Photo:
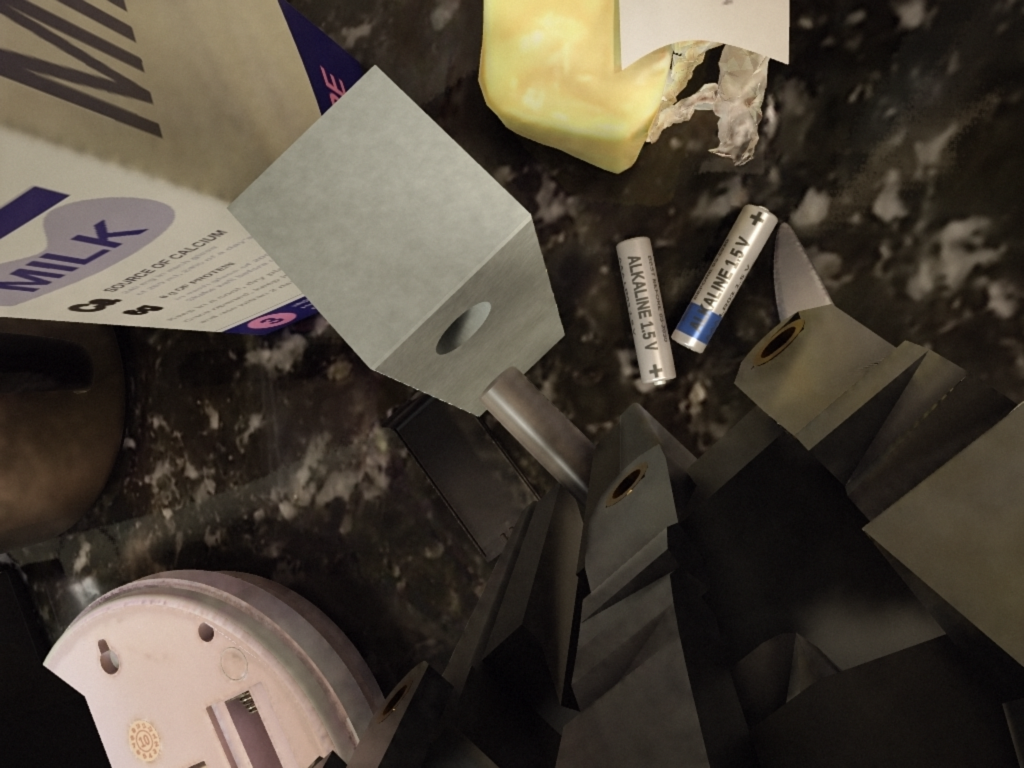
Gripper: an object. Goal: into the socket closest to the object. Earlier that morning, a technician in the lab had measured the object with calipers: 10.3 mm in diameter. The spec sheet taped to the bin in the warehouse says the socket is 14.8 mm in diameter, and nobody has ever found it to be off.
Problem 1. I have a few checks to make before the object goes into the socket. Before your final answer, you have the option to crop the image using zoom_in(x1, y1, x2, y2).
zoom_in(330, 200, 630, 500)
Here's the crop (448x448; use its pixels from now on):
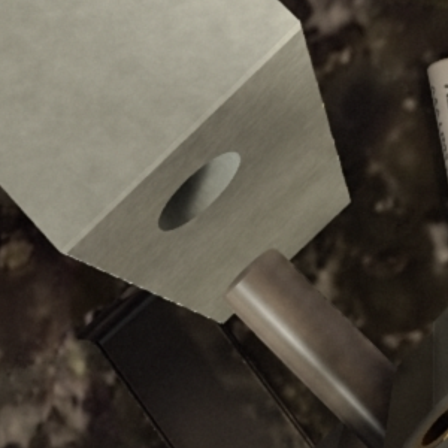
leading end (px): [246, 271]
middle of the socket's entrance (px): [199, 192]
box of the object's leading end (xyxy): [219, 244, 272, 297]
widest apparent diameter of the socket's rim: 109 px
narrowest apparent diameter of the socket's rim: 34 px
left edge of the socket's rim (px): [160, 229]
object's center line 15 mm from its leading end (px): [323, 348]
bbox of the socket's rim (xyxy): [158, 152, 240, 230]
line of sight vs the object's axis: 82.4 degrees
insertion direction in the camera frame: [-0.68, -0.71, 0.20]
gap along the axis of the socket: 12 mm
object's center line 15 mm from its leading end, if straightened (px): [321, 350]
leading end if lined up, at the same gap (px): [258, 253]
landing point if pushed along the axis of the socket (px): [189, 210]
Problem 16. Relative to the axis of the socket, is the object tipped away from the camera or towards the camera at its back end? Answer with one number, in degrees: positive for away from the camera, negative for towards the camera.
5.1
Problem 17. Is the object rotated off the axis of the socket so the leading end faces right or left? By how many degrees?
left, 1.4 degrees
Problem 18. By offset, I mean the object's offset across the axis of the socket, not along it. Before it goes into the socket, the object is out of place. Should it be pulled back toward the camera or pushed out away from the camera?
Pulled back
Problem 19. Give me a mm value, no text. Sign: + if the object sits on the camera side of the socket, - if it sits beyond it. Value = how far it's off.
-3
